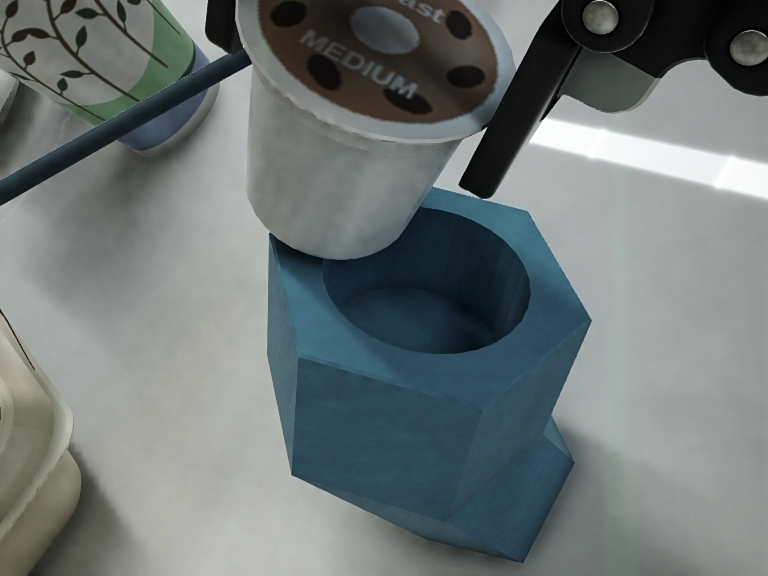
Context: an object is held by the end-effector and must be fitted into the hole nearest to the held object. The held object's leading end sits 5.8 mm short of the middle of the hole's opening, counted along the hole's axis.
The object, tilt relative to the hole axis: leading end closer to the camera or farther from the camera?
Farther
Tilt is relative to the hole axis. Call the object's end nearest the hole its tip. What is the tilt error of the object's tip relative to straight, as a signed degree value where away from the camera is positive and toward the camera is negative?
+9°
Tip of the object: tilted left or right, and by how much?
Left by 10°
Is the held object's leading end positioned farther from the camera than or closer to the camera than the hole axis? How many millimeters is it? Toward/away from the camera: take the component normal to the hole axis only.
14.6 mm farther
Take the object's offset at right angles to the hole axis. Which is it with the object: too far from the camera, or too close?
Too far from the camera, 14.6 mm.
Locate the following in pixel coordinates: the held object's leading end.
(328, 194)
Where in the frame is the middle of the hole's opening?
(427, 273)
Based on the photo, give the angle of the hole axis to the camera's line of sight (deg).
47
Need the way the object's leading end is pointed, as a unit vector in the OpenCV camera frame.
[-0.27, 0.55, 0.79]
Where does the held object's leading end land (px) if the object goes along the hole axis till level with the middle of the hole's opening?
(326, 214)
